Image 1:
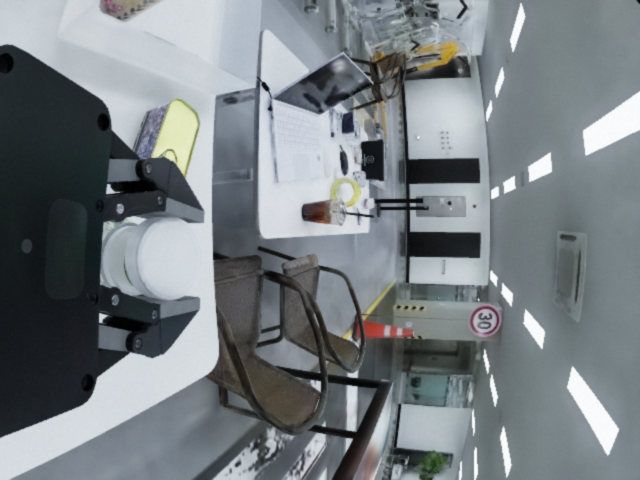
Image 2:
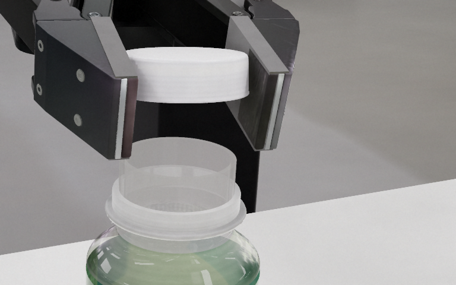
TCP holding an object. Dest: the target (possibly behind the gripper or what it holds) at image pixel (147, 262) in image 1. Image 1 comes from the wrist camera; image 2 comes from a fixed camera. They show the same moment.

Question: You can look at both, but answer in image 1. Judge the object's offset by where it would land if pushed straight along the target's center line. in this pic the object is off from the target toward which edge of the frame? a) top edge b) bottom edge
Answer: a

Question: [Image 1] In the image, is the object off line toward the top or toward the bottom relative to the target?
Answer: Toward the top

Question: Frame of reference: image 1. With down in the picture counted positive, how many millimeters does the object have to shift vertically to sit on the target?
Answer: 2.6 mm

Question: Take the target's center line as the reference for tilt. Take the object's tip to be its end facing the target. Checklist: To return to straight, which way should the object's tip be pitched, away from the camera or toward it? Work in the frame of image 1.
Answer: The tip should be pitched 8° toward the camera.

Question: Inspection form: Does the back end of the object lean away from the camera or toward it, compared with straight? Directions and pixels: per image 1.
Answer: The back end leans 8° toward the camera.

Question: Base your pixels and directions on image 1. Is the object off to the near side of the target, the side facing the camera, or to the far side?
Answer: near
